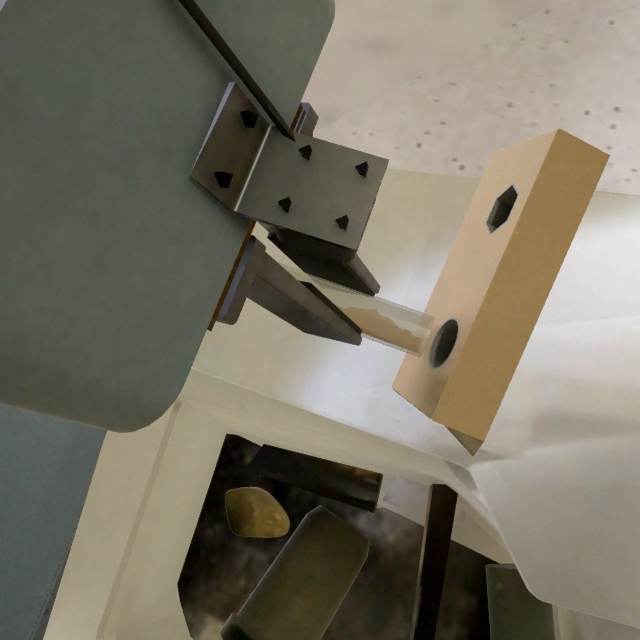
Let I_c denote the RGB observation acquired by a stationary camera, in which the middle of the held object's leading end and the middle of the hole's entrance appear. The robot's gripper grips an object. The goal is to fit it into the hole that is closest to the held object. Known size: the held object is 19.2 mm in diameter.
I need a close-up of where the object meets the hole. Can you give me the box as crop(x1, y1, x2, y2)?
crop(280, 210, 490, 420)
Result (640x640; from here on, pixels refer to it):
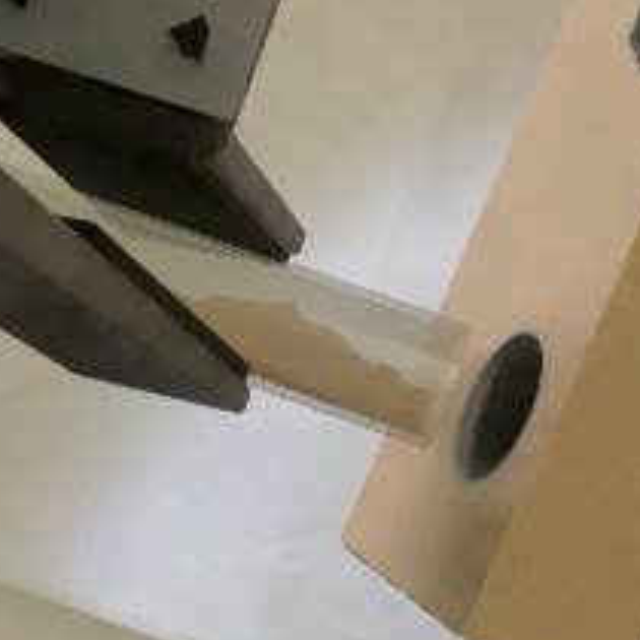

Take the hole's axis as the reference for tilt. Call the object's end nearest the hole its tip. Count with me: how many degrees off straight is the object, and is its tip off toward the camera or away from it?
14 degrees, toward the camera.

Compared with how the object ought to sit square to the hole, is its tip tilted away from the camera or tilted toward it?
Toward it

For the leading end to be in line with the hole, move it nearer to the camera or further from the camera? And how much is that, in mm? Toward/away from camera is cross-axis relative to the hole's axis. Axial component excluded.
Nearer, 11 mm

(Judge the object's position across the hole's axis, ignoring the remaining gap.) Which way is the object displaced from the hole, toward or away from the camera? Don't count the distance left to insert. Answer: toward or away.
away

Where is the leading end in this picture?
(448, 387)

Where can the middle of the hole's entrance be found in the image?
(497, 406)

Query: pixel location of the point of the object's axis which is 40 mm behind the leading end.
(188, 295)

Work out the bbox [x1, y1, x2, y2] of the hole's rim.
[455, 332, 542, 480]

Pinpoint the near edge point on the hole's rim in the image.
(528, 419)

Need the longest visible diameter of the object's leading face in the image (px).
132 px

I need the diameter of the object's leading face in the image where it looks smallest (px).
16 px

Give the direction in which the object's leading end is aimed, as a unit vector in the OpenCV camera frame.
[0.94, 0.33, -0.05]

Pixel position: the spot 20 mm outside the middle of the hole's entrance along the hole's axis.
(372, 352)

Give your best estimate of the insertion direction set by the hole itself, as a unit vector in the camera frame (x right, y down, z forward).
[0.91, 0.38, 0.20]

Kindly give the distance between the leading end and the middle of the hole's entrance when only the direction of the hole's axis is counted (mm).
4 mm

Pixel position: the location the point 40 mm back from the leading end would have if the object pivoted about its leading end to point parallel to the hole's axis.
(201, 281)

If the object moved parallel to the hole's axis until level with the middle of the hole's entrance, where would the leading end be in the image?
(470, 396)
